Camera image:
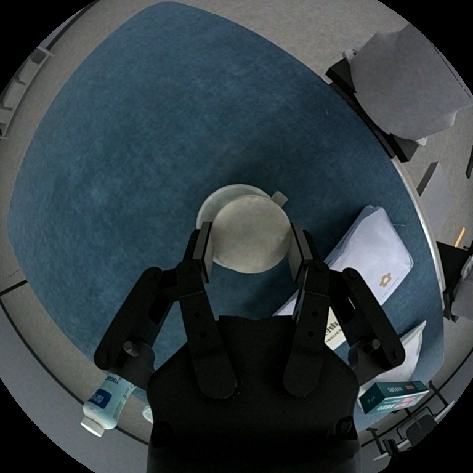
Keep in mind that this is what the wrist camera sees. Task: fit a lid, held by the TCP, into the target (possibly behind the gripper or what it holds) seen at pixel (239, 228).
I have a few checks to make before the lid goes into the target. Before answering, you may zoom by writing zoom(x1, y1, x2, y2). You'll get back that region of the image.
zoom(190, 110, 390, 310)
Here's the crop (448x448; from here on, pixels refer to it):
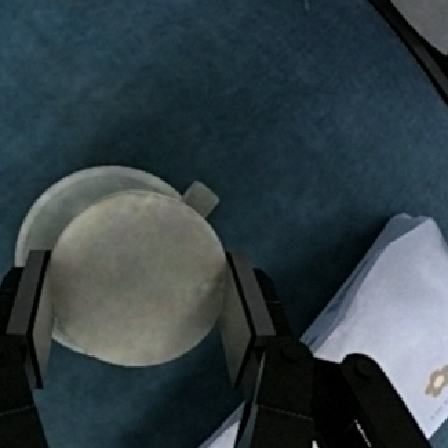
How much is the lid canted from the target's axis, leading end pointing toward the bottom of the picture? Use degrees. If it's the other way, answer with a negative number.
-7
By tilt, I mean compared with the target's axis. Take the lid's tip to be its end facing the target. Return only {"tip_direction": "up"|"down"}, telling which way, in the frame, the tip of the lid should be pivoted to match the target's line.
{"tip_direction": "down"}
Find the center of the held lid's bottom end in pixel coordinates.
[136, 268]
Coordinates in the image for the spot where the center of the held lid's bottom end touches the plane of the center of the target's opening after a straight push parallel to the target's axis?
[134, 262]
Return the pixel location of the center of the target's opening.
[110, 265]
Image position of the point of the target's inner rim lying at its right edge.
[200, 266]
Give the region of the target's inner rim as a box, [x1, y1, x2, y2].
[22, 174, 199, 350]
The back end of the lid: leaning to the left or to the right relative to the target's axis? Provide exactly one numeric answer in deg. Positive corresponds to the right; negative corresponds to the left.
1
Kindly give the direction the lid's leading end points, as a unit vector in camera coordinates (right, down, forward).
[0.03, -0.29, 0.96]
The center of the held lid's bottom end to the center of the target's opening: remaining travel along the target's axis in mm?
Unclear when looking along the axis: probably 9 to 26 mm. A look from the side would settle it.
